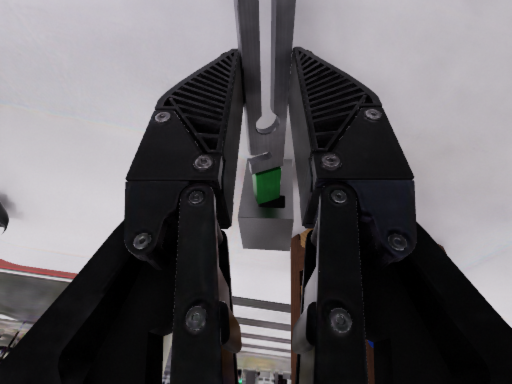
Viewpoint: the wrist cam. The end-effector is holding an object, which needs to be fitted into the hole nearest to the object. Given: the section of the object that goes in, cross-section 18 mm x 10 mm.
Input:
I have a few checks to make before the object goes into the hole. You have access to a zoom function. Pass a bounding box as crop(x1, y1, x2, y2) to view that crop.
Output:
crop(190, 100, 320, 230)
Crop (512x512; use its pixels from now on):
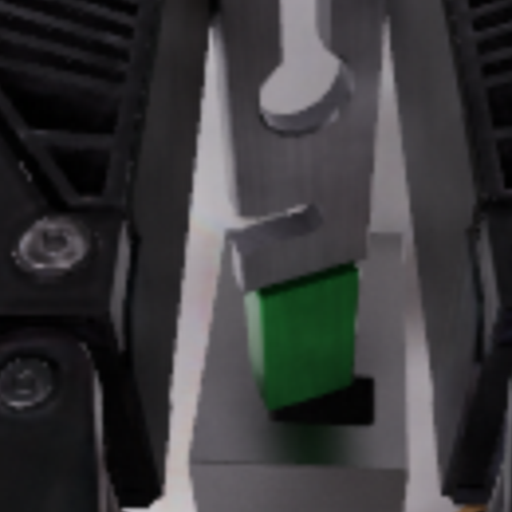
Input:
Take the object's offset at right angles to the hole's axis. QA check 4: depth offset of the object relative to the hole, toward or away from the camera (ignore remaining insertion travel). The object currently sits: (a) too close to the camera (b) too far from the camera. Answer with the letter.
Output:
b
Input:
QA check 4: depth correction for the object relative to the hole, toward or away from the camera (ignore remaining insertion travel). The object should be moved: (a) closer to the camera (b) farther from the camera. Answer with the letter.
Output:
a
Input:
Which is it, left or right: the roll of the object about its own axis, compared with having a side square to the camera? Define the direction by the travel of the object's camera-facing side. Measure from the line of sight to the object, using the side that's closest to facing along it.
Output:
right
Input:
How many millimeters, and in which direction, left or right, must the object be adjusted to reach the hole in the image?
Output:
4 mm, right
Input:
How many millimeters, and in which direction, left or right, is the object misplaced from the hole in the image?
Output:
4 mm, left
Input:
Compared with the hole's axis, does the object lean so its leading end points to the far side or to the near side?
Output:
far side
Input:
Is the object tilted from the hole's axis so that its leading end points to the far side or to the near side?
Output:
far side
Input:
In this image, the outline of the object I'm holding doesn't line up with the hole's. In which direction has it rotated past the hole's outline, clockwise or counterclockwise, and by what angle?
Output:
Counterclockwise, 24°.
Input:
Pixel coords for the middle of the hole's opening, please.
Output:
[322, 398]
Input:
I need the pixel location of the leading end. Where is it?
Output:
[302, 380]
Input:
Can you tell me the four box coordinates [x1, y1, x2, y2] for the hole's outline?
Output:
[267, 372, 375, 426]
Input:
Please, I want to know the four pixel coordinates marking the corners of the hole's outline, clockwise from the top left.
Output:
[272, 372], [375, 376], [374, 426], [267, 422]
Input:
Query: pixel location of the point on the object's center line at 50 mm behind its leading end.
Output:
[300, 199]
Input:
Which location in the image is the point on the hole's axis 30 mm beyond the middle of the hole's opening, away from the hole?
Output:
[323, 290]
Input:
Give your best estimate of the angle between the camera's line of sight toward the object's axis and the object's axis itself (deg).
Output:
34 degrees
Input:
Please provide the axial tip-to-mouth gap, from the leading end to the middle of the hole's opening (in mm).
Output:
4 mm
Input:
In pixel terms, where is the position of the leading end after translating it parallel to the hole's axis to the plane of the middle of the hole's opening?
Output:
[302, 392]
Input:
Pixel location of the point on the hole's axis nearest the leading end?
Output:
[322, 386]
